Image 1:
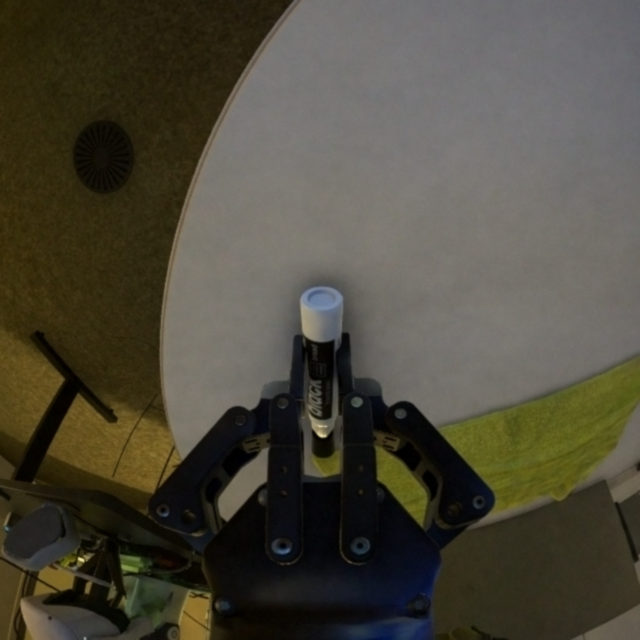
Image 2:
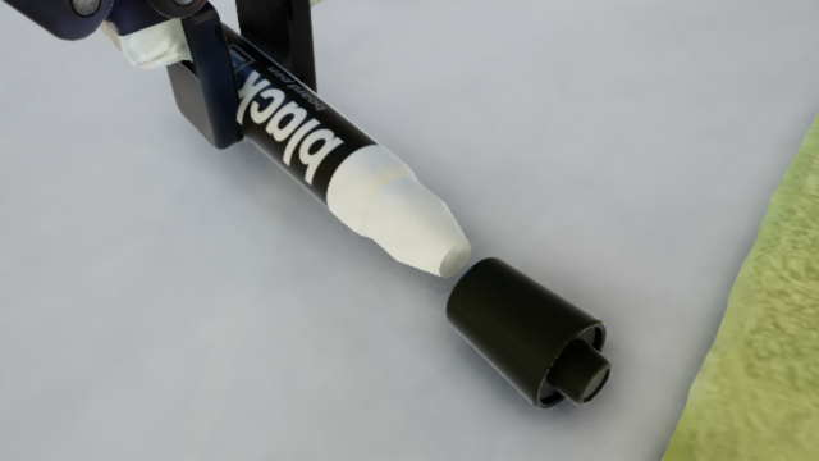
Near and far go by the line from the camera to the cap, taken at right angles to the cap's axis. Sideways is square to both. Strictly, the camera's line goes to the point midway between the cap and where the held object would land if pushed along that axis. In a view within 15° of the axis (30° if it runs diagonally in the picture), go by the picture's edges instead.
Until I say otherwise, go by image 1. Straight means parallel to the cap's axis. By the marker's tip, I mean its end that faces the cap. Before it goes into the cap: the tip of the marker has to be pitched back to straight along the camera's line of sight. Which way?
Toward the lens
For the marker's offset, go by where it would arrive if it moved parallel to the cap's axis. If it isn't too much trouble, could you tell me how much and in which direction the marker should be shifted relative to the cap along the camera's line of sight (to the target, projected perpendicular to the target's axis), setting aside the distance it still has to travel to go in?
4 mm away from the camera
